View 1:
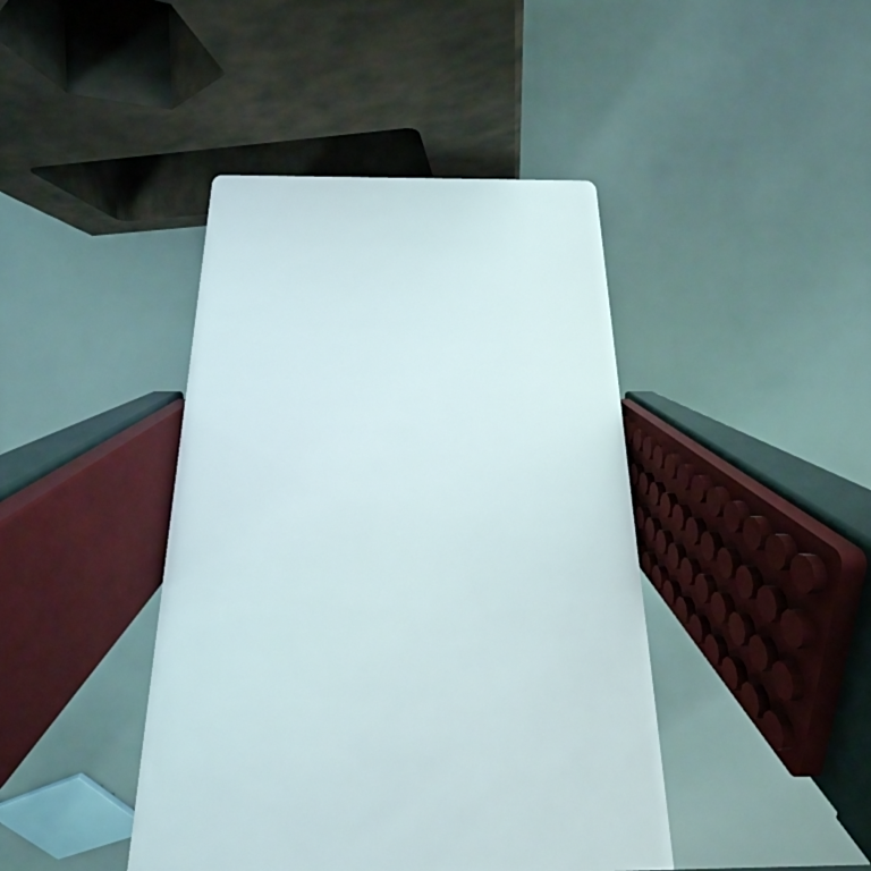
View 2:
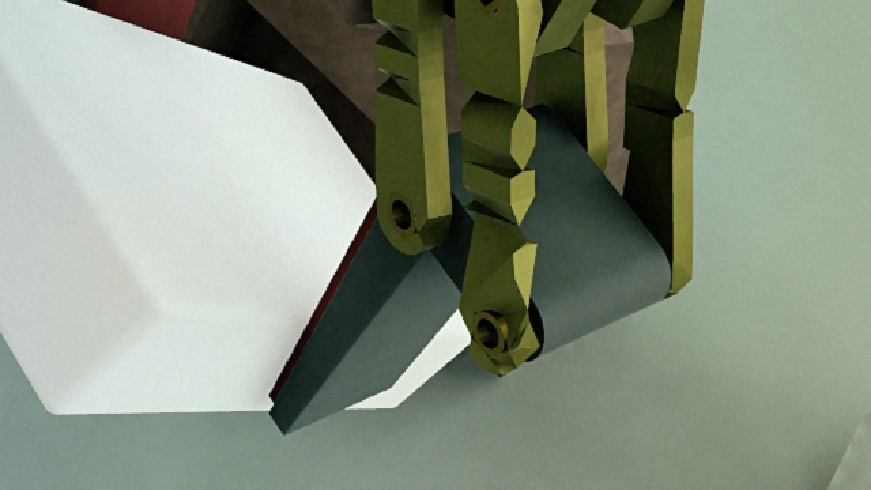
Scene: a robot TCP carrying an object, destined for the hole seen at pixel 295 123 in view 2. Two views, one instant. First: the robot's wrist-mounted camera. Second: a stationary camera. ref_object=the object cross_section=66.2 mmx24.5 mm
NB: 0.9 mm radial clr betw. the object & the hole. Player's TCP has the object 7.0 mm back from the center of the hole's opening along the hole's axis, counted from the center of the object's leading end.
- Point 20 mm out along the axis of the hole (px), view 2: (227, 132)
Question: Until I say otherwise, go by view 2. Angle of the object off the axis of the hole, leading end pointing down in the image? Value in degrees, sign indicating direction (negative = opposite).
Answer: 12
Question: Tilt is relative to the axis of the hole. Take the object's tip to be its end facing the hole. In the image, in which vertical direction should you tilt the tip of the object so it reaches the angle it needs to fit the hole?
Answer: Up
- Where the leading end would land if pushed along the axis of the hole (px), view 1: (405, 182)
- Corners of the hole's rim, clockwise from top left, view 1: (23, 168), (417, 126), (438, 193), (121, 222)
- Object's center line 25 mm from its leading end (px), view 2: (283, 230)
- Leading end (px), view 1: (406, 219)
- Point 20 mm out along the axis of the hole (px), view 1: (251, 289)
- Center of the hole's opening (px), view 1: (246, 181)
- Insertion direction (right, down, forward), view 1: [-0.04, -1.00, 0.01]
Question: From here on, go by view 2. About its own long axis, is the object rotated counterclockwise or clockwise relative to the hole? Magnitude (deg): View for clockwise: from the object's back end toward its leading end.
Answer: 10° clockwise
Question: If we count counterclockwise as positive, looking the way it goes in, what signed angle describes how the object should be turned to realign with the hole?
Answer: 10°
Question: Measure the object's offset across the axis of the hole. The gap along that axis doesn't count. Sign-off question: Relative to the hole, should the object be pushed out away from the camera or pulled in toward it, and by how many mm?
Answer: Out away from the camera, 14 mm
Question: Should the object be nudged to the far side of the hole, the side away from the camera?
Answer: Yes
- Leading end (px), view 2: (347, 242)
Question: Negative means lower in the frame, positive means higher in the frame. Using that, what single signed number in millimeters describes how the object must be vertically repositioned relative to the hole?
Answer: +26 mm
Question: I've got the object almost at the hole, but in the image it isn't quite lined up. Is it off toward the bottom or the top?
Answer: bottom
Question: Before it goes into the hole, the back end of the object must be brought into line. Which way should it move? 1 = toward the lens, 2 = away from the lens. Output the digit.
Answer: 2
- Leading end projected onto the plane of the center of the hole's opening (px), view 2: (369, 237)
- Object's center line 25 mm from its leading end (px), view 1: (406, 337)
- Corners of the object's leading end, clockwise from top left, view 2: (221, 157), (302, 80), (484, 334), (393, 411)
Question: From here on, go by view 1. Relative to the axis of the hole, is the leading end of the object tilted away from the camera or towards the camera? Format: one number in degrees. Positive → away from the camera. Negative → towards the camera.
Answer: 17
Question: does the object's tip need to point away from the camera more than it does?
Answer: no
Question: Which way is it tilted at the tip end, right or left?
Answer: right
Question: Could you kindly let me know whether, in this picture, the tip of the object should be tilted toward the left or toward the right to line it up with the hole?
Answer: The tip should be tilted toward the left.
